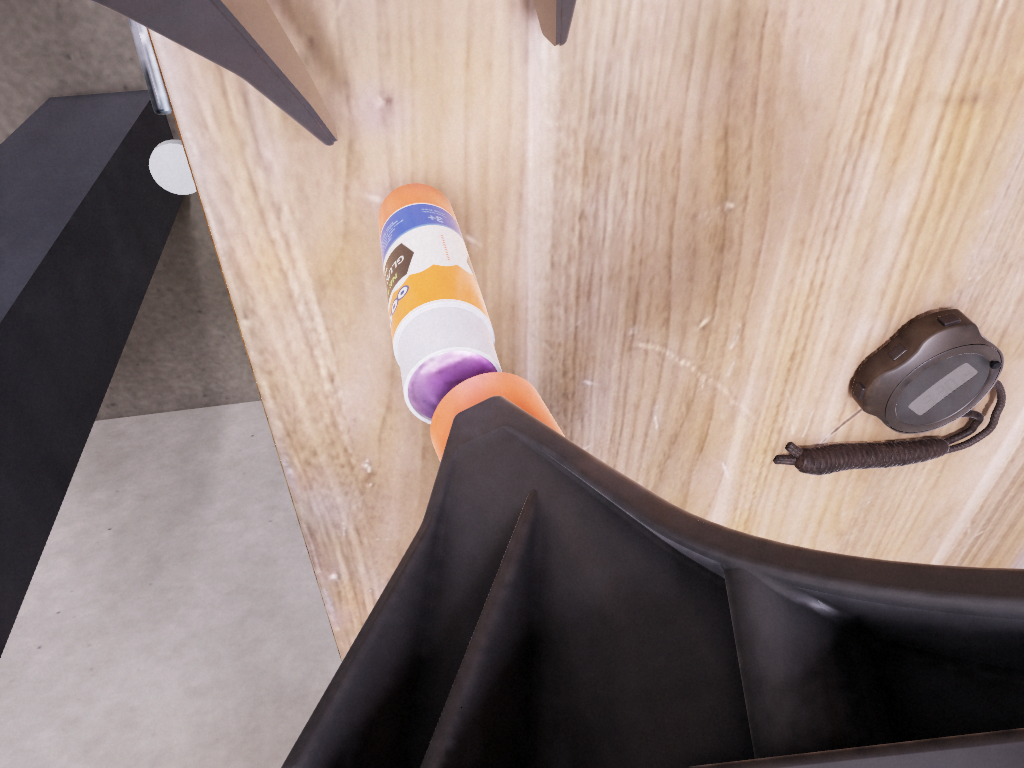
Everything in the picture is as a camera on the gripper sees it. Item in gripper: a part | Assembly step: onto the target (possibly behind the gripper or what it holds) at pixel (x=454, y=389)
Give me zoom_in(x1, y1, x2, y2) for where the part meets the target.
zoom_in(330, 260, 580, 510)
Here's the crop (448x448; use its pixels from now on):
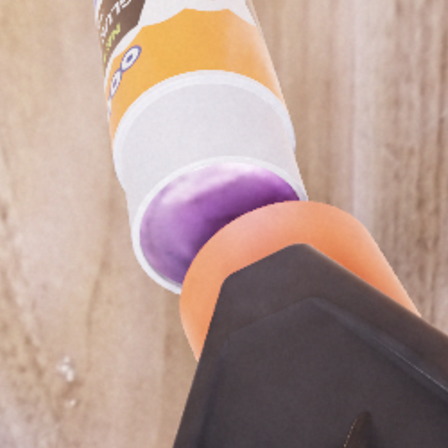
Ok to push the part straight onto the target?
Not yet. Tilt the part's tail end 7° to the left and 5° away from the viewer, pivoting on its leading end. Shift the part 5.7 mm to the left and 2.2 mm toward the viewer. Then push it straight on.
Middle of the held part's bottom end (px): (282, 290)
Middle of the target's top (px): (223, 231)
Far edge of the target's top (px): (240, 297)
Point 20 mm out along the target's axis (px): (245, 332)
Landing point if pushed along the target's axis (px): (267, 234)
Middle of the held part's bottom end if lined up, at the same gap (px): (236, 289)
